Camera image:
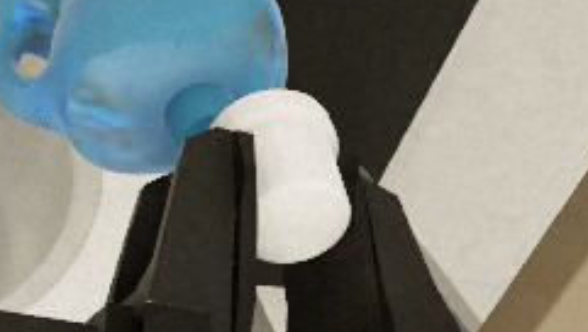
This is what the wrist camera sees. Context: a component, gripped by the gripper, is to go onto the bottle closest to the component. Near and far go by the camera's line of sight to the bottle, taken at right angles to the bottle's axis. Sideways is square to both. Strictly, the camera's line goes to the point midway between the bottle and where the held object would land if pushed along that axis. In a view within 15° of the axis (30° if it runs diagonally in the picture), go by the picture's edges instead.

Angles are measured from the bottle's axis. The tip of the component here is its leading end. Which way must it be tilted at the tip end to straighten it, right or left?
left

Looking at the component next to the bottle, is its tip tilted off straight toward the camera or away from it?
Its tip is tilted off toward the camera.

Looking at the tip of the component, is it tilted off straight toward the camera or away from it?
Toward

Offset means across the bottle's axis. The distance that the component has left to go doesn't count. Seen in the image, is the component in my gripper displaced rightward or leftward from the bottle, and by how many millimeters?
Rightward, 9 mm

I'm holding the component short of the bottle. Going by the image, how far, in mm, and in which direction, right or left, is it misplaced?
9 mm, right
